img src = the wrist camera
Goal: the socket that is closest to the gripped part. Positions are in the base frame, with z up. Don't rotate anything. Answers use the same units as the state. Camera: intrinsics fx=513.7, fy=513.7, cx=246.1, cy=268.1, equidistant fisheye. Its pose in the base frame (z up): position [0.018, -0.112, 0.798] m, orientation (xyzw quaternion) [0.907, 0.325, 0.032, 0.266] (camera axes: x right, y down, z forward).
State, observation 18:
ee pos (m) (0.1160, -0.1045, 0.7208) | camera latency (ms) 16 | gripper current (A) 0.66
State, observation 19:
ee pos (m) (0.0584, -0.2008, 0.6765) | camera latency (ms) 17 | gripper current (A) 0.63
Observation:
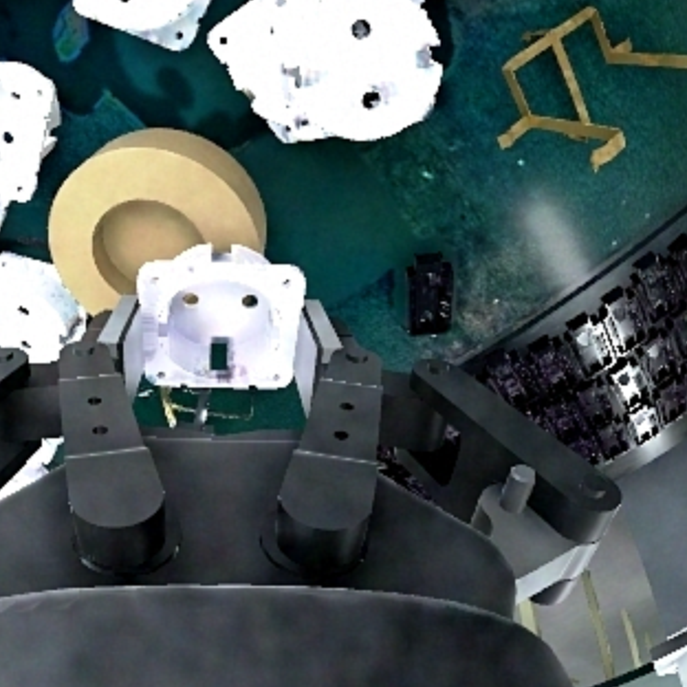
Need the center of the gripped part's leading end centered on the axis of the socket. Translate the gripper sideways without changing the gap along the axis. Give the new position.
(0.0322, -0.2103, 0.6765)
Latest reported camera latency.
17 ms
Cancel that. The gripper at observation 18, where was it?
(0.1160, -0.1045, 0.7208)
